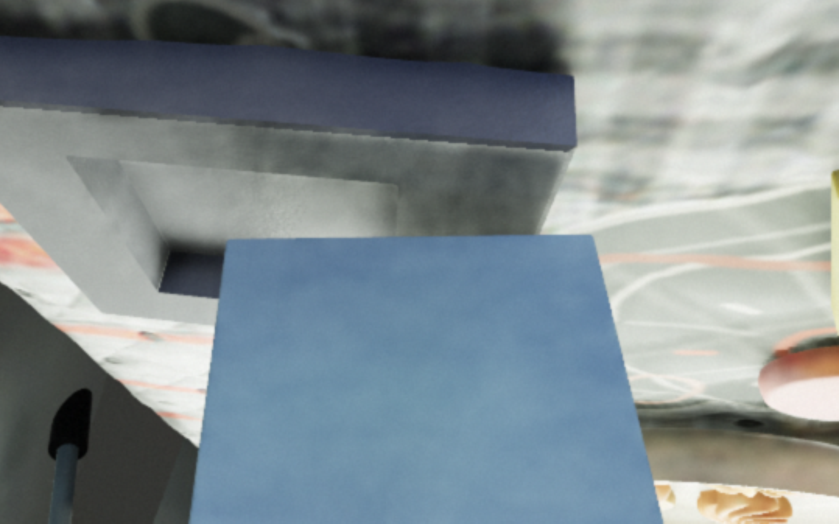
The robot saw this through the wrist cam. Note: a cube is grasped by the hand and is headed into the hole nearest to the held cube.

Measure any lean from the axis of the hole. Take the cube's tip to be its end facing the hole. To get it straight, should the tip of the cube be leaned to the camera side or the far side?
Lean it 7° to the camera side.

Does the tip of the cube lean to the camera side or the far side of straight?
It leans to the far side, by 7°.

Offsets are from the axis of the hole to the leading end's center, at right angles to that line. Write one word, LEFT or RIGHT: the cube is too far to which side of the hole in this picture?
RIGHT

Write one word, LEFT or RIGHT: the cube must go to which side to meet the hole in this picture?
LEFT

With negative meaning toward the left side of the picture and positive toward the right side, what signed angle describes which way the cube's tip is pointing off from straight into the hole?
-6°

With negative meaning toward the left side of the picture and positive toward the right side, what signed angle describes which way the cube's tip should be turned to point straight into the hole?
+6°

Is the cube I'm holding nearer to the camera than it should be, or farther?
It's nearer than it should be.

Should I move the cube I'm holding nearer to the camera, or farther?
I should move it farther.
